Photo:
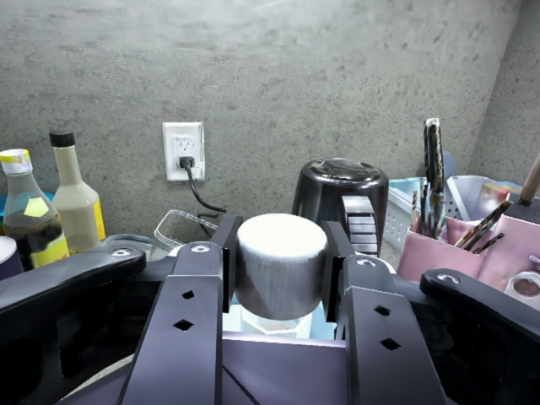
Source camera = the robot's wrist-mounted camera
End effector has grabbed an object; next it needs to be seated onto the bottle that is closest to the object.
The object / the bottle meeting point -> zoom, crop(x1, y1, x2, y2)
crop(200, 210, 350, 360)
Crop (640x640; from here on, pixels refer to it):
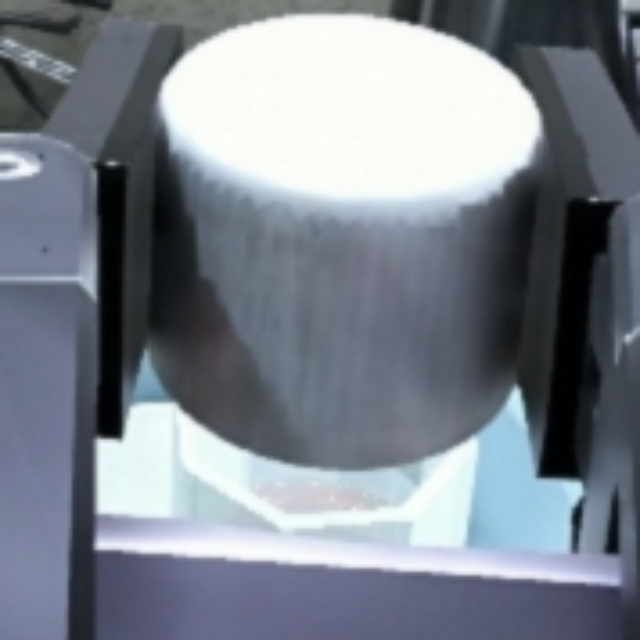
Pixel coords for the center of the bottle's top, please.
(323,411)
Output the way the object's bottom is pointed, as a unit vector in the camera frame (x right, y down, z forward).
[-0.06, 0.91, 0.42]
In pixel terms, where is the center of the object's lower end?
(332,337)
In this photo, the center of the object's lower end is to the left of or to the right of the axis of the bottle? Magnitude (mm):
0.3 mm right
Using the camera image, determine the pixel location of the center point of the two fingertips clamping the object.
(343,130)
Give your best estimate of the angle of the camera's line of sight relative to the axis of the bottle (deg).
48.1
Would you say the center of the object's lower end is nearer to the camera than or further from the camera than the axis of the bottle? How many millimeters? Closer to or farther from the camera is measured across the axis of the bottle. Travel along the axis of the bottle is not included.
2.6 mm further
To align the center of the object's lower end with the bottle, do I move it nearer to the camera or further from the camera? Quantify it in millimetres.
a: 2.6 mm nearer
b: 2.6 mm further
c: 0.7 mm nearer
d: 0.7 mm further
a
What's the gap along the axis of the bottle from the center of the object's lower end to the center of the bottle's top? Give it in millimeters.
6.0 mm
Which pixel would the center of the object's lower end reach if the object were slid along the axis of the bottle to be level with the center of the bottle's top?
(327,391)
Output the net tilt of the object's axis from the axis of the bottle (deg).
0.6
